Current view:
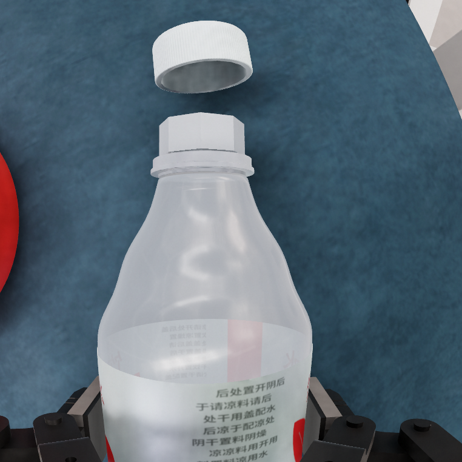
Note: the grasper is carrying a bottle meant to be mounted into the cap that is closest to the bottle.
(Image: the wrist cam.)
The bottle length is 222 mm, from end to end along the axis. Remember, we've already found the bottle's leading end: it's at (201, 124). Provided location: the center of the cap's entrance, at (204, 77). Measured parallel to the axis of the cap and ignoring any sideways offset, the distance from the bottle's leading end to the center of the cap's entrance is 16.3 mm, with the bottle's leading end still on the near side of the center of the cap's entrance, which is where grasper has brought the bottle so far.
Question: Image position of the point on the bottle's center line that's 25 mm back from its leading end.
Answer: (202, 202)
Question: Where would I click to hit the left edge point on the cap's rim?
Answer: (161, 83)
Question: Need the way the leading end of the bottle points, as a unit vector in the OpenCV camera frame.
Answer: [-0.01, -0.99, -0.12]
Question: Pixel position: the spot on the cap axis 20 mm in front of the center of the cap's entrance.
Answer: (211, 135)
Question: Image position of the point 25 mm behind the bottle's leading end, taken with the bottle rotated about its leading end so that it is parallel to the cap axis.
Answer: (210, 201)
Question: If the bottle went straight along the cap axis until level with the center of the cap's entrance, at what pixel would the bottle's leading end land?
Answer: (195, 76)
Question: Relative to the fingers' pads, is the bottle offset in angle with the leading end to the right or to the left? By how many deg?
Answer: 0 degrees
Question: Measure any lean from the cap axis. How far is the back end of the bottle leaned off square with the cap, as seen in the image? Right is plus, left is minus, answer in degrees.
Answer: -6°
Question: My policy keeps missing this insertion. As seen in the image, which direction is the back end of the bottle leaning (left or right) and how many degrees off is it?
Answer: Left, 6 degrees
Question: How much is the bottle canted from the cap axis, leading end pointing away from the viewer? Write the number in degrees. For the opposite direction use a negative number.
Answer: 1
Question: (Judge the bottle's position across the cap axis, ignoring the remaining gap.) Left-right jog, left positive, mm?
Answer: -3 mm
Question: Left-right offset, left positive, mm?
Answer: 3 mm
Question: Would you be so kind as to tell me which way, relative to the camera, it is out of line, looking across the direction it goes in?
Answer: Toward the camera
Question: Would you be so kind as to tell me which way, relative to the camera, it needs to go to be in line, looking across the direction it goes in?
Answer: Away from the camera
